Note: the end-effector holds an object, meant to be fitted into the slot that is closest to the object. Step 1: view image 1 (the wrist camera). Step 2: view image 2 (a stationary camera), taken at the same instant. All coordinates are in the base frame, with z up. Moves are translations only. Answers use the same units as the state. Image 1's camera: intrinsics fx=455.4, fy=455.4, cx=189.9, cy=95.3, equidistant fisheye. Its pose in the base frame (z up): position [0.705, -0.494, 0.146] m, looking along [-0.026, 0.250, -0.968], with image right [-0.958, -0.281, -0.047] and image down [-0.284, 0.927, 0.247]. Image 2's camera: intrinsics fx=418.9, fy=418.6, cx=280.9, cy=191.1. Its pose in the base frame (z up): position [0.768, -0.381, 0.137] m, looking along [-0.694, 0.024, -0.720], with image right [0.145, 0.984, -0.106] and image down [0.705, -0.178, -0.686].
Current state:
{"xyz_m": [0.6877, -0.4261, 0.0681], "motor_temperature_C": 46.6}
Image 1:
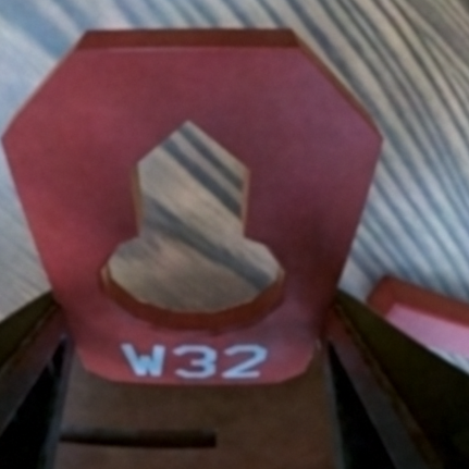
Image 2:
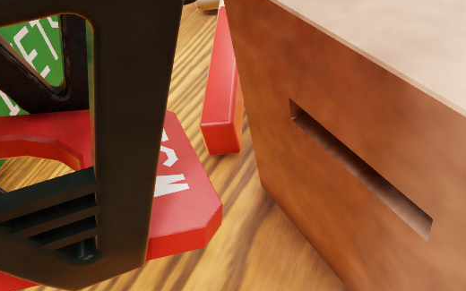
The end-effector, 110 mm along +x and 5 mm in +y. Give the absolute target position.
[0.7977, -0.4211, 0.0681]
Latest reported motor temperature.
46.6 C
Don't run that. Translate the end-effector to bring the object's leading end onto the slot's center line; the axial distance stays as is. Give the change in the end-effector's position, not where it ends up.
[0.0232, 0.0096, 0.0012]
